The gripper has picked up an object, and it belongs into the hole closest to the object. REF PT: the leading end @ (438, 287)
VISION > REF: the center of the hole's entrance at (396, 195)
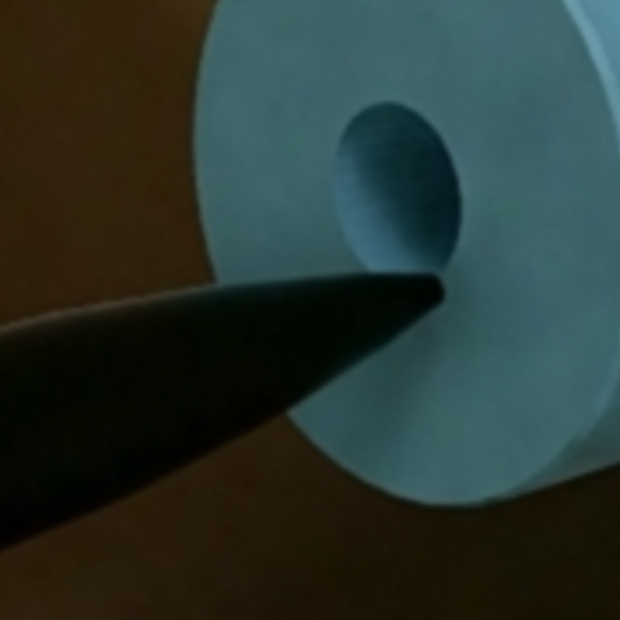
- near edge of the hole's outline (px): (458, 180)
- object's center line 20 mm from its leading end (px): (161, 382)
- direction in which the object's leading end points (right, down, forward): [0.60, -0.25, 0.76]

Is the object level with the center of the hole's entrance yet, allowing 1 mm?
yes
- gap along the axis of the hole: 0.4 mm
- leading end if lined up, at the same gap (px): (390, 196)
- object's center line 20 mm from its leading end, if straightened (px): (144, 356)

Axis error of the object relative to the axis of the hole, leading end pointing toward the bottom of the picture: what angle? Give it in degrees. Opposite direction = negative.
-4

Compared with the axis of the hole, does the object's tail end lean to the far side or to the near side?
near side

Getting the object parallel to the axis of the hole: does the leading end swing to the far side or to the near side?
near side

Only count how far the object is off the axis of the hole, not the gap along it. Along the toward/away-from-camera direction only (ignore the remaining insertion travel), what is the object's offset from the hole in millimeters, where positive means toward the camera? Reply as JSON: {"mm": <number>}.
{"mm": 2.3}
